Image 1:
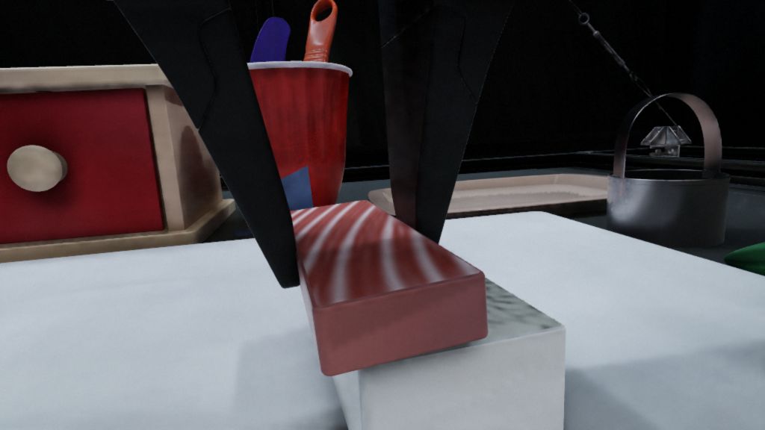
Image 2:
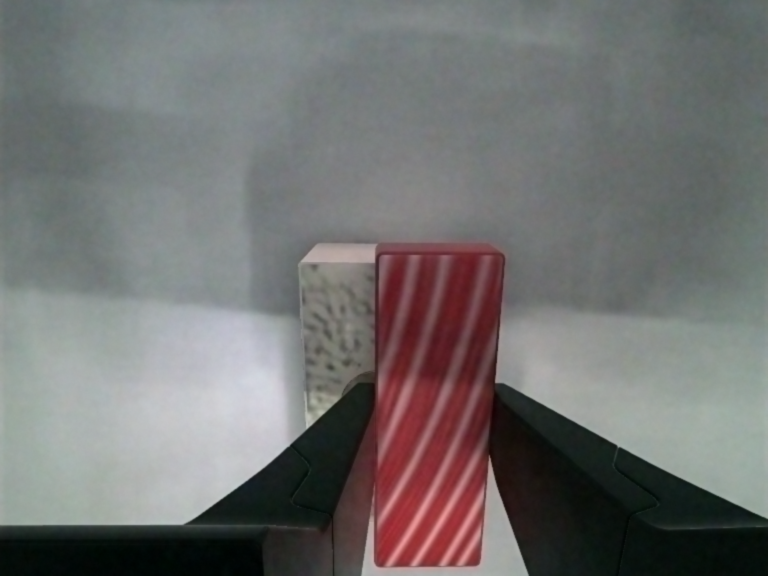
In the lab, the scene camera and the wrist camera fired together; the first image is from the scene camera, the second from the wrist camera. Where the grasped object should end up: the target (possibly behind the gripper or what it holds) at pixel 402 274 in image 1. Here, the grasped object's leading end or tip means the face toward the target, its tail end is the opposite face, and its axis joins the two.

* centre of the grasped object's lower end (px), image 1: (356, 278)
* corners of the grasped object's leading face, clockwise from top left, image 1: (290, 247), (370, 233), (493, 343), (323, 386)
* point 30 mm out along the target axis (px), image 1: (396, 146)
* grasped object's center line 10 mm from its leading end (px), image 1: (351, 235)
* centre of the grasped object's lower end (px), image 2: (427, 400)
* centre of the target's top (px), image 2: (379, 406)
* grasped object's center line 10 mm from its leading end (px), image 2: (433, 423)
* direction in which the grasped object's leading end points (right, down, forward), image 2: [-0.02, -0.27, 0.96]
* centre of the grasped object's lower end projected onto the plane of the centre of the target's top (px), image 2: (427, 397)
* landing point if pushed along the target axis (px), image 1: (357, 285)
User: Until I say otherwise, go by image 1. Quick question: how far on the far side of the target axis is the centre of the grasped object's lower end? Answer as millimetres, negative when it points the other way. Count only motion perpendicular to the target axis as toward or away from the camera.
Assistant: -5.4
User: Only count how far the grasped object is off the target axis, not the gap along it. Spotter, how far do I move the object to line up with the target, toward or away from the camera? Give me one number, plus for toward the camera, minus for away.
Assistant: -5.4 mm
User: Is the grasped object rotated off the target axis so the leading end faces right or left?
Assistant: right
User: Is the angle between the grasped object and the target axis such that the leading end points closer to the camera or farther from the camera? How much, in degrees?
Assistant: 1° farther
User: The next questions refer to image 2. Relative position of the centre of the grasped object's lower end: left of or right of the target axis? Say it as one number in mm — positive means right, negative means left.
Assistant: 11.5
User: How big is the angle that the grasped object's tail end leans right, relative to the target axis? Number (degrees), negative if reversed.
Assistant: 3
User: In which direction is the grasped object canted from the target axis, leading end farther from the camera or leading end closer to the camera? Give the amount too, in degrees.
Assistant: 0°
